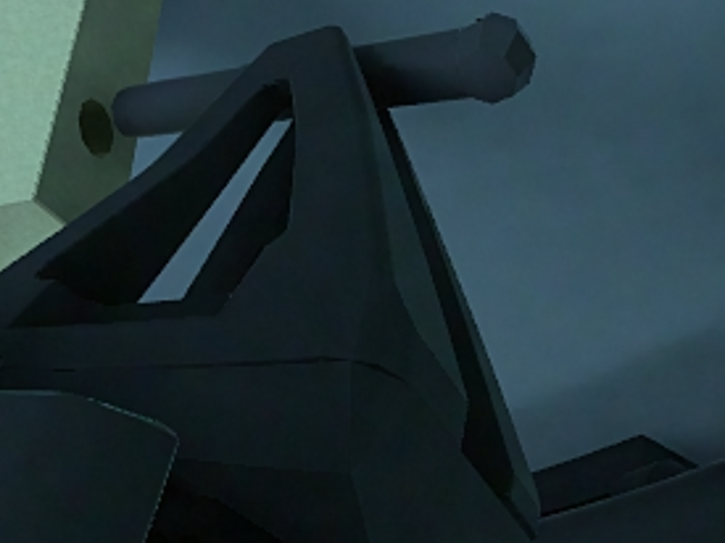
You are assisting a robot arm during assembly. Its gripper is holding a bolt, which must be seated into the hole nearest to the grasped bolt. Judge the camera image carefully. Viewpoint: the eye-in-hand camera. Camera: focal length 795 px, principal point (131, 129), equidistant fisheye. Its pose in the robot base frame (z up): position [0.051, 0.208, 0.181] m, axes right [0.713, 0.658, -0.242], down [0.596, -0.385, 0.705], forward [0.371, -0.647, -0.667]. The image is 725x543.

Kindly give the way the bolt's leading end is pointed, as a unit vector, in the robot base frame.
[-0.16, -0.95, -0.26]
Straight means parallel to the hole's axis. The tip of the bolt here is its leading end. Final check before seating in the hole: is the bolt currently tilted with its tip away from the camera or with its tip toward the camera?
It is tilted with its tip 17° away from the camera.
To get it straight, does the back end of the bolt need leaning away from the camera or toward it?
Away from the camera
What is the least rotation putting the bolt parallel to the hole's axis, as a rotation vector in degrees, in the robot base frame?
[-14, 5, -8]
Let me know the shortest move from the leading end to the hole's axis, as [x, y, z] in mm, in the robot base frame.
[0.0, 0.0, 2.6]
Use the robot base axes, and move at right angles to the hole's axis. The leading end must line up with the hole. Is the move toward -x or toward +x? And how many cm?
0.0 cm
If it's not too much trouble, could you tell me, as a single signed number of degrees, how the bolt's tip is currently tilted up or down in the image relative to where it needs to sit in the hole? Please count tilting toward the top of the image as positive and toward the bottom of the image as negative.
+3°
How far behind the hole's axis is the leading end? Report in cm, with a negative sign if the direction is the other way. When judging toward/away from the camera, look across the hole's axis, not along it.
0.2
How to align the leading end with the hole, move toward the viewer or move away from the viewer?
Toward
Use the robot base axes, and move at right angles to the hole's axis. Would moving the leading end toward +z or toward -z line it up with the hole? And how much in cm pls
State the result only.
+z, 0.3 cm
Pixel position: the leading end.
(131, 112)
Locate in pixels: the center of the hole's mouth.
(96, 128)
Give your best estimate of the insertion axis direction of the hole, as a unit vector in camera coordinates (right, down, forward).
[-0.84, 0.19, 0.50]
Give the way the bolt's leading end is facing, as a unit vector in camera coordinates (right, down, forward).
[-0.68, 0.09, 0.73]
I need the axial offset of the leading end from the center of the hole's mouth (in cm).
0.8 cm
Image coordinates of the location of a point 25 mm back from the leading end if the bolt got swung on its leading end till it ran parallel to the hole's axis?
(237, 87)
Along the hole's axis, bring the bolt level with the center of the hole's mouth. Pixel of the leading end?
(99, 119)
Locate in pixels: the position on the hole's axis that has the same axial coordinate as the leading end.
(127, 121)
